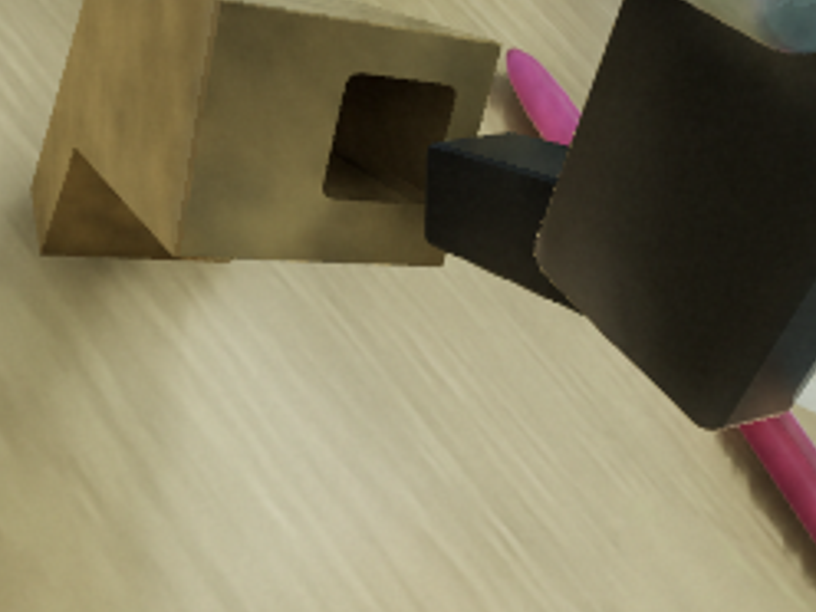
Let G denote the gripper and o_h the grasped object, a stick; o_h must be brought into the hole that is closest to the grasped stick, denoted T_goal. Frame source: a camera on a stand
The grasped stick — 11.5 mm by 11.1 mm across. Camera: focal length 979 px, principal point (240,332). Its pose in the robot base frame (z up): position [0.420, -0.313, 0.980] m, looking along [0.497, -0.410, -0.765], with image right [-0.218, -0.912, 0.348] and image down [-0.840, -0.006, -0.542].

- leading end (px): (466,186)
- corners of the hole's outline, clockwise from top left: (347,71), (459,85), (428,205), (320,198)
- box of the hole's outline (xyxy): [320, 71, 459, 205]
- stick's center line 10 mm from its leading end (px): (524,206)
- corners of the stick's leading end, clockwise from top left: (421,142), (512,128), (508,228), (420,244)
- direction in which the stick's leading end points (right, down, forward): [-0.37, -0.33, 0.87]
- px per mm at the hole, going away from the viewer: 7.9
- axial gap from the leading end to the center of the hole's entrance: 2.5 mm
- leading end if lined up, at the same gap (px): (402,148)
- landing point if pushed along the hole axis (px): (453,180)
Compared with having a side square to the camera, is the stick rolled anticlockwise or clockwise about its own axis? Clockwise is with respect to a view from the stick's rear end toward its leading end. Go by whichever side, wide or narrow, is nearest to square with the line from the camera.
anticlockwise
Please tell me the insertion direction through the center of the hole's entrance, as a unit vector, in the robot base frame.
[0.84, 0.00, -0.54]
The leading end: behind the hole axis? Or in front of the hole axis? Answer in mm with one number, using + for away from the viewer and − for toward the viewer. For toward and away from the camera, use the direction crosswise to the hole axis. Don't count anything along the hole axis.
9.8
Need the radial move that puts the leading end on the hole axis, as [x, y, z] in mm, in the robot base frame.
[1.9, 9.2, 2.9]
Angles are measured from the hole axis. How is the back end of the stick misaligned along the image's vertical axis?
Tilted up
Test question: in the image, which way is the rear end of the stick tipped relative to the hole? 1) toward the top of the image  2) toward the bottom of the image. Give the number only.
1
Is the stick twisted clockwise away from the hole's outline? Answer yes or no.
No
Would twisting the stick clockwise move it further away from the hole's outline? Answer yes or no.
No
